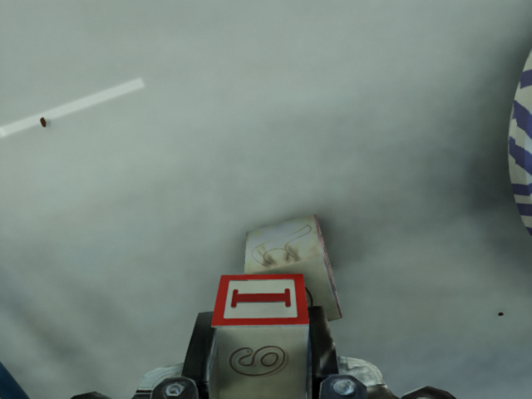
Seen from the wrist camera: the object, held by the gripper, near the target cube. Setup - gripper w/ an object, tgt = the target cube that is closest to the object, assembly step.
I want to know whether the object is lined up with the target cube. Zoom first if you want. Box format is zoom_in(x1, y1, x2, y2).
zoom_in(110, 139, 370, 399)
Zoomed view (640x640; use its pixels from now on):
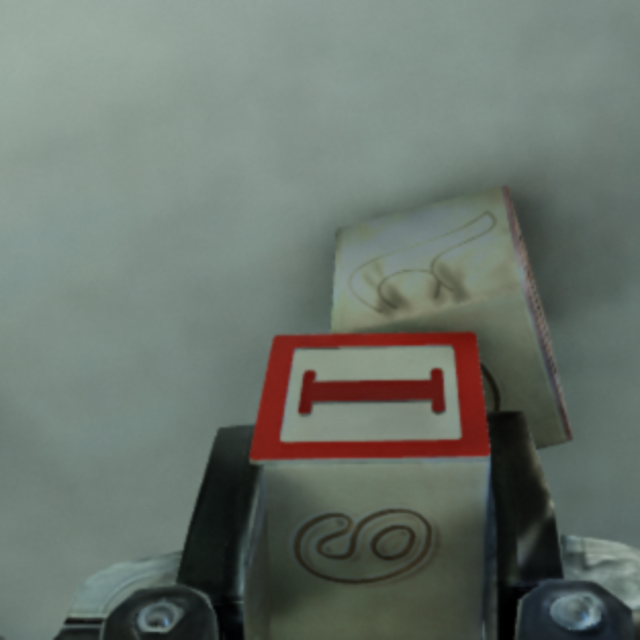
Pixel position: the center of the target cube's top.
(455, 391)
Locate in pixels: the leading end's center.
(374, 420)
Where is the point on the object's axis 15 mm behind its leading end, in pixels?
(374, 484)
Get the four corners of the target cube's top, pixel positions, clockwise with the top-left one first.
(328, 335), (529, 285), (574, 443), (387, 487)
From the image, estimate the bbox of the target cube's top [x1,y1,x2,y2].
[328, 285, 574, 487]
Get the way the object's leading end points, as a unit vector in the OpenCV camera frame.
[0.00, -0.37, 0.93]
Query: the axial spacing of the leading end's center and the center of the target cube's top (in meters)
0.002
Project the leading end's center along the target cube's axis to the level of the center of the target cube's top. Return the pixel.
(374, 409)
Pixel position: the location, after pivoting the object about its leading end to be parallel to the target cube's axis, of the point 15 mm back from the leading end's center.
(374, 491)
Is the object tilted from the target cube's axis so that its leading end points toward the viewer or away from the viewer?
away
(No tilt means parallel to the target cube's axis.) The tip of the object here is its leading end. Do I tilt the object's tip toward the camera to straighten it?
Yes.
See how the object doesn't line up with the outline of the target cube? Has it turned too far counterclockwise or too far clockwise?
clockwise
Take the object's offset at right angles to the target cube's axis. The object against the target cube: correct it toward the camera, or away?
toward the camera
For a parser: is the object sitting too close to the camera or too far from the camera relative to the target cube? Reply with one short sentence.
It is too far from the camera.
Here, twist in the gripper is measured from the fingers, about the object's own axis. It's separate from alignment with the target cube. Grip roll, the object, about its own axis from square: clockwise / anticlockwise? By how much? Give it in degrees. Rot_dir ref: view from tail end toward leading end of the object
1.8° clockwise
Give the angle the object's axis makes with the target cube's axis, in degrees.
4.7
